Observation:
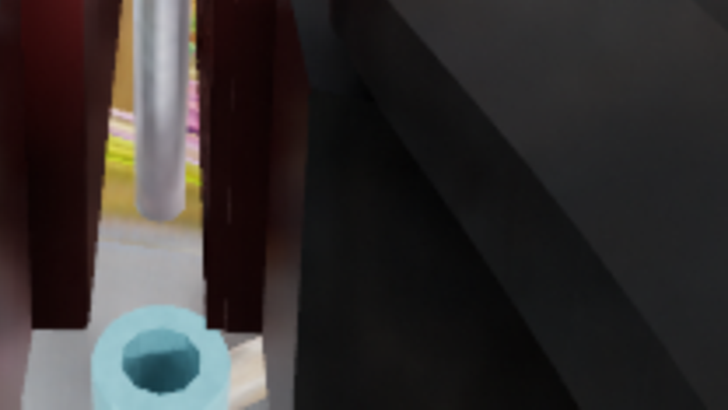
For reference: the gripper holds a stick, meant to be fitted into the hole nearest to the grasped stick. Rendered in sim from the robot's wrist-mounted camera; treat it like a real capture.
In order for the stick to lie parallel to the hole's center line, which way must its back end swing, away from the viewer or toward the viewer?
Away

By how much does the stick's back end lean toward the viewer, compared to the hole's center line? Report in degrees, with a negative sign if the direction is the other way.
8

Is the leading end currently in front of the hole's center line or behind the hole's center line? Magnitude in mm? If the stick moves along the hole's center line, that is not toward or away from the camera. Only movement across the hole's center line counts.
5.2 mm behind

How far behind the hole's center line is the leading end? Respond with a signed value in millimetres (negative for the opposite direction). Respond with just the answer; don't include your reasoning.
5.2

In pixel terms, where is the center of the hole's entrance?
(161, 360)

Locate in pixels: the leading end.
(160, 202)

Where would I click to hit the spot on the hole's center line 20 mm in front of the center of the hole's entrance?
(161, 265)

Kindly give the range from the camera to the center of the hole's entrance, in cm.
19.1 cm

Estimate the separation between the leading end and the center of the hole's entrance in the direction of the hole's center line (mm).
26.7
